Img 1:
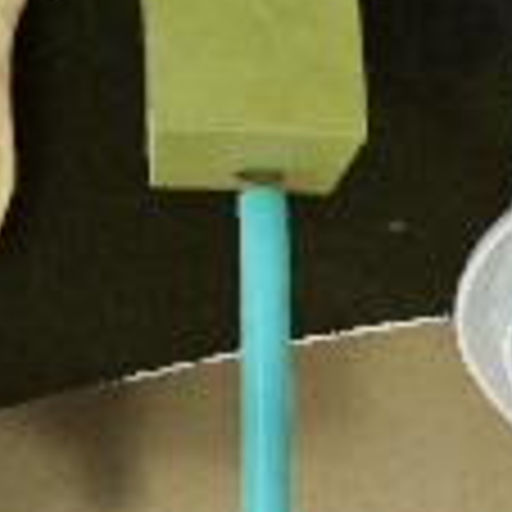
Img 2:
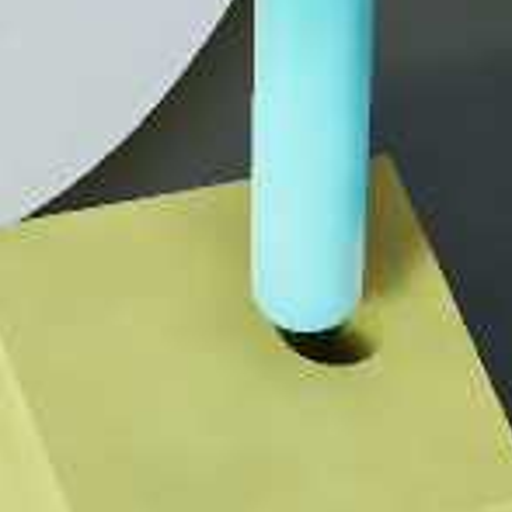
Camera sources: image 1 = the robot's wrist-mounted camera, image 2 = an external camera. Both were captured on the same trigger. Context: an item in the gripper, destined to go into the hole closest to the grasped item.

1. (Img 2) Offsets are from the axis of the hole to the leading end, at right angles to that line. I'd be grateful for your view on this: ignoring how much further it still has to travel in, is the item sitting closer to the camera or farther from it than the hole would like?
closer

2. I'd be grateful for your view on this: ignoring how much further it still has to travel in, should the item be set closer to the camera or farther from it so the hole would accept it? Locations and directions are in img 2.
farther

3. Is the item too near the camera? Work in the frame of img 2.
Yes

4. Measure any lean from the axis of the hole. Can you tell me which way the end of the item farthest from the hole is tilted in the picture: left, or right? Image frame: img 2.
Left

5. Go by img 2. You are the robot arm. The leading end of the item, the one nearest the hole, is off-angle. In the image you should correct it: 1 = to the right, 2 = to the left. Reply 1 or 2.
2

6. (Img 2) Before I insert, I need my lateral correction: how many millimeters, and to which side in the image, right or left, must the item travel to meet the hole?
2 mm, right

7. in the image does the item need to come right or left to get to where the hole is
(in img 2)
right

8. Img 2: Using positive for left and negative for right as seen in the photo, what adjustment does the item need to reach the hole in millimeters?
-2 mm

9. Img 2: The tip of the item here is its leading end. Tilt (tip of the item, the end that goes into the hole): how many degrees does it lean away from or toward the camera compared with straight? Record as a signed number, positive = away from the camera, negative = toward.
6°

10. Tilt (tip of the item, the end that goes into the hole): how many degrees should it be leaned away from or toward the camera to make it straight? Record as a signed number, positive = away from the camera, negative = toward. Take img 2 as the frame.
-6°

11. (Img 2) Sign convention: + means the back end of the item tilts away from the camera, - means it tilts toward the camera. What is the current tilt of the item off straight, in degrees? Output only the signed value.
-6
